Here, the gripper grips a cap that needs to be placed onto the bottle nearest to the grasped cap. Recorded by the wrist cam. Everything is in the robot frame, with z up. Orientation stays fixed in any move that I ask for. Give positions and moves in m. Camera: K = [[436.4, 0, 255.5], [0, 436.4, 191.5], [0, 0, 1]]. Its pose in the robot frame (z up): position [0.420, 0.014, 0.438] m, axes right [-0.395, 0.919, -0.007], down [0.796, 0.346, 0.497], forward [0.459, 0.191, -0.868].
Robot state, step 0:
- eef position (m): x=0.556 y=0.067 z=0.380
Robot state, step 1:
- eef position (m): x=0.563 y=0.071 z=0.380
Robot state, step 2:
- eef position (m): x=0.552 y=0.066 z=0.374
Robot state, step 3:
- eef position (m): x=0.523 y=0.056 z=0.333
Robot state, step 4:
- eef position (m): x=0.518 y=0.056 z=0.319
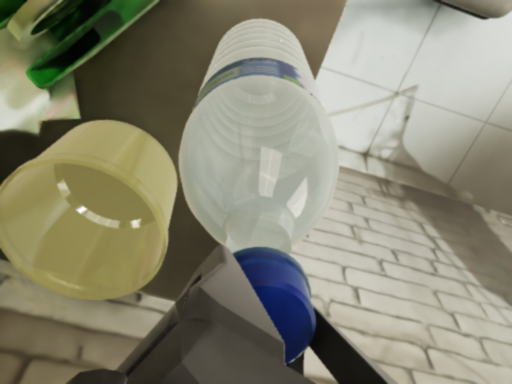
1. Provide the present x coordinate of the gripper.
0.518
